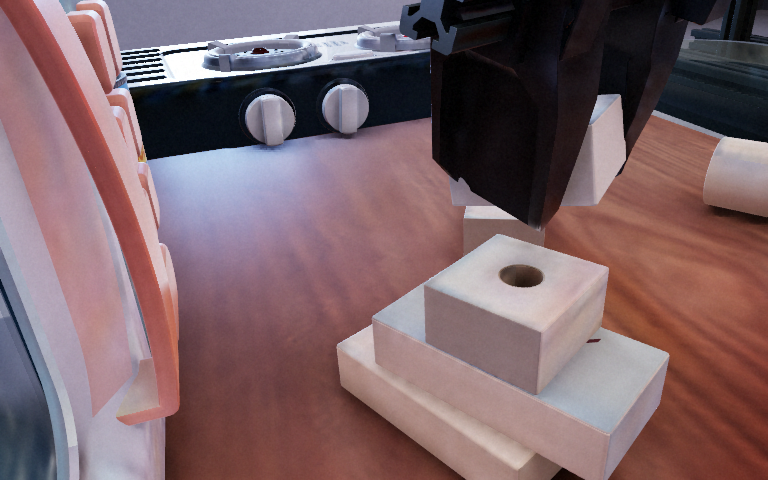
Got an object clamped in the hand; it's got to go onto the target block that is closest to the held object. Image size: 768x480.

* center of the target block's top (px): (517, 275)
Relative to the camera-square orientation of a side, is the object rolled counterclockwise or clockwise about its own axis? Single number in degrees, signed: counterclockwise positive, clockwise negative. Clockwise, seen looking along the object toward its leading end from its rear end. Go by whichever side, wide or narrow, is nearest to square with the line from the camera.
-18
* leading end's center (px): (542, 182)
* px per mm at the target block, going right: 4.7
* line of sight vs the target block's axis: 59 deg
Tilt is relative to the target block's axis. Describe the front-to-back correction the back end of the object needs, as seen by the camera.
Leaning toward the camera
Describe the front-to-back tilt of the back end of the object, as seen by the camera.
Leaning away from the camera
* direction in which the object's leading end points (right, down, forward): [0.18, 0.92, 0.34]
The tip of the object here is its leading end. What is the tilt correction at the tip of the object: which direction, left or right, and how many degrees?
Left, 9°
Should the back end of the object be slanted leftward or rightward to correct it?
It should be slanted rightward.
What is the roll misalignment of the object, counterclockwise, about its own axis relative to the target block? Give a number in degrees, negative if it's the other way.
+12
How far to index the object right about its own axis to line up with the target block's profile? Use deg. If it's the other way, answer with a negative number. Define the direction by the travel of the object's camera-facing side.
-12
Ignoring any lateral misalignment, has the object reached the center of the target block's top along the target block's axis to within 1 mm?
no
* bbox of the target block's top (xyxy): [421, 232, 611, 332]
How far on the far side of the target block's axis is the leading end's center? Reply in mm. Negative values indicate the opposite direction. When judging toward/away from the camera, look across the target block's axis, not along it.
+9
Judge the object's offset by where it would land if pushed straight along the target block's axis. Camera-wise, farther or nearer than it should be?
Farther
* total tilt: 10 deg
